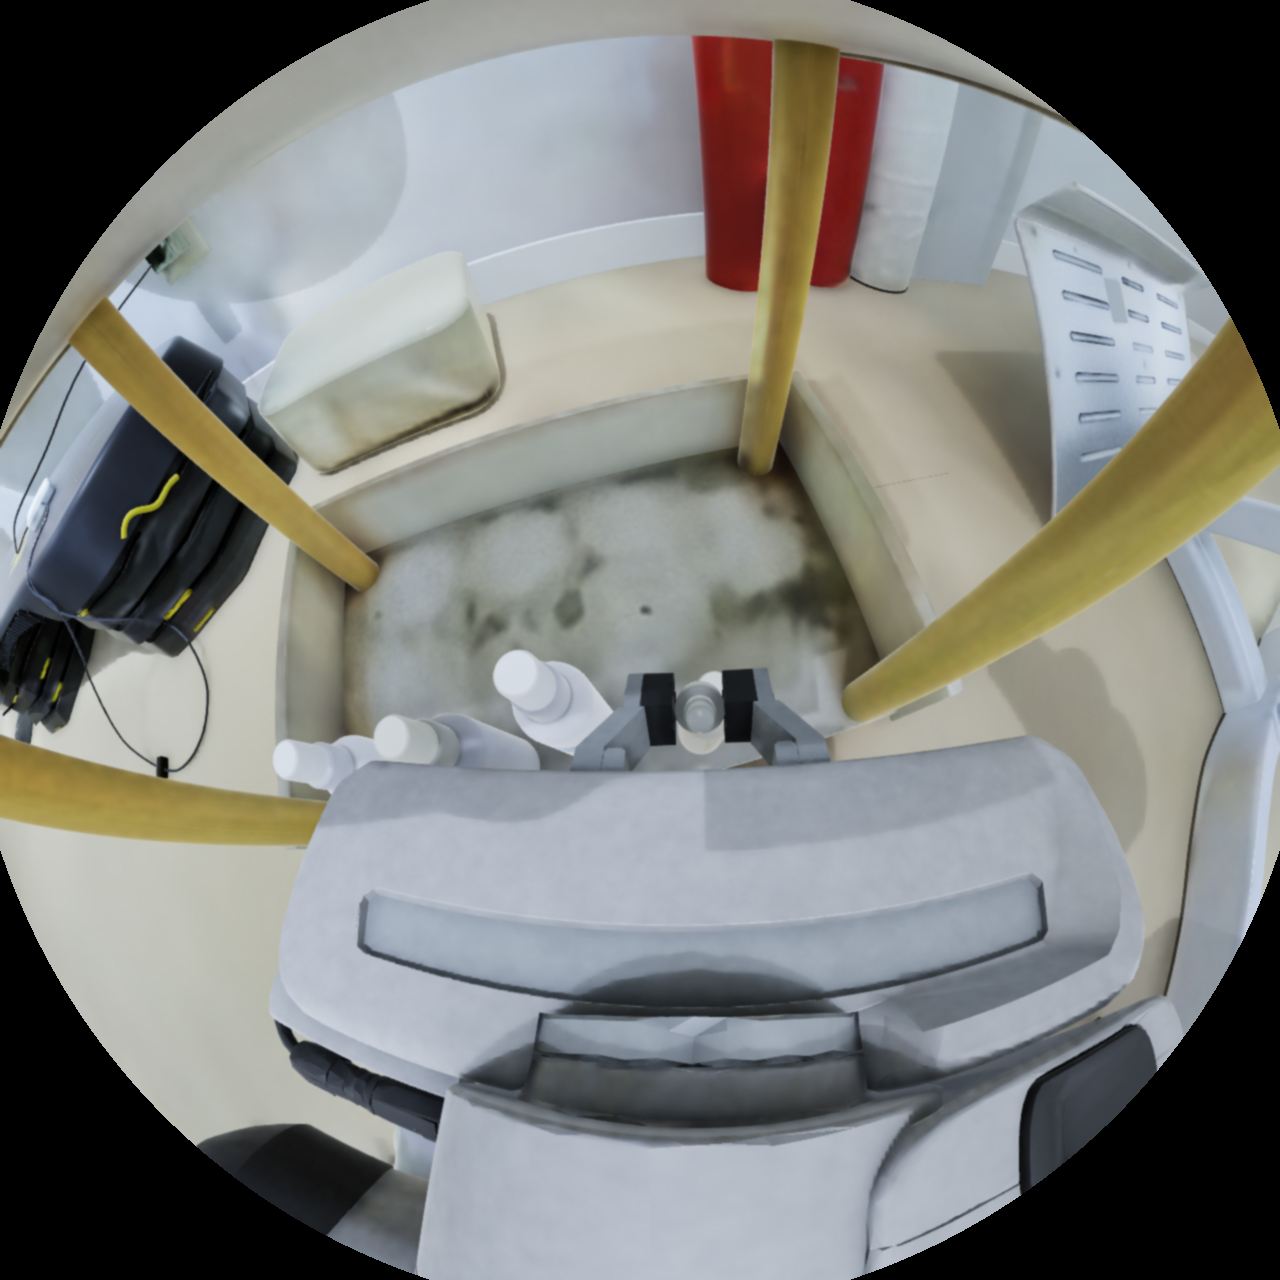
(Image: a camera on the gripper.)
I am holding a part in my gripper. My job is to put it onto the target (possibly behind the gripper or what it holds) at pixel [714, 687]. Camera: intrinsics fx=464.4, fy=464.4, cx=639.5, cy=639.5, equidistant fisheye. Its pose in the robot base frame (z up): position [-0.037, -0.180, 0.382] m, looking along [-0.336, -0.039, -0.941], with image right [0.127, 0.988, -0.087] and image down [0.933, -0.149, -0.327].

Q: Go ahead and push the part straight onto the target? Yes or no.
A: No. Swing the part's rear end 2° to the right and 19° toward the top of the picture, pivoting on its leading end. Move the part 5.7 mm to the right and 6.8 mm toward the top of the picture. Then guide it straight on.
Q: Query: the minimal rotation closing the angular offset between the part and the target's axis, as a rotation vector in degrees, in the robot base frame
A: [-5, -19, 0]
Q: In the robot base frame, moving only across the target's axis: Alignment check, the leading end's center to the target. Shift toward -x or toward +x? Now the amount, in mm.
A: -x, 6.1 mm
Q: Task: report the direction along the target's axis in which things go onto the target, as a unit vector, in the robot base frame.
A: [0.00, 0.00, -1.00]
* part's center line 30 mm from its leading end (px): (700, 719)
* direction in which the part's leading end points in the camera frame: [0.12, 0.00, 0.99]
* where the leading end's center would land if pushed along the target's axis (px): (699, 706)
